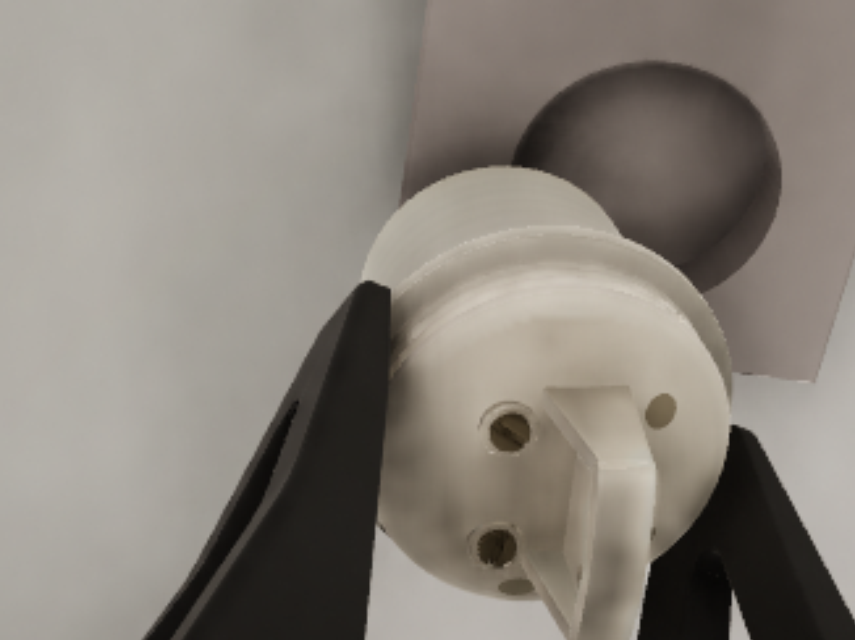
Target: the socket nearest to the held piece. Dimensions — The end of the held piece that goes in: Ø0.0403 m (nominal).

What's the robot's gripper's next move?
Tilt the held piece's rear end 9° left, pivoting on its leading end. Move the held piece 24.3 mm right and 8.1 mm closer to the camera. Then push it straight in.
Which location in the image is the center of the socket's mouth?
(644, 189)
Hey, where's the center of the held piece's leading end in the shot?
(494, 289)
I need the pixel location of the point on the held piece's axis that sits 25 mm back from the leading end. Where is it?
(526, 382)
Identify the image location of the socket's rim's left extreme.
(509, 209)
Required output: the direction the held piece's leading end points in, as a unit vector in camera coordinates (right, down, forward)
[-0.13, -0.34, 0.93]
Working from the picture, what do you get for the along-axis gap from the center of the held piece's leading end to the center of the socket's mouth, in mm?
9.5
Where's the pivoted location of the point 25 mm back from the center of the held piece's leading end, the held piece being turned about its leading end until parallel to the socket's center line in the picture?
(496, 389)
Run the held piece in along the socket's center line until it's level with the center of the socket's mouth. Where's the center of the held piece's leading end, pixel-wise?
(493, 258)
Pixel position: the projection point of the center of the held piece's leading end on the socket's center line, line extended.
(652, 218)
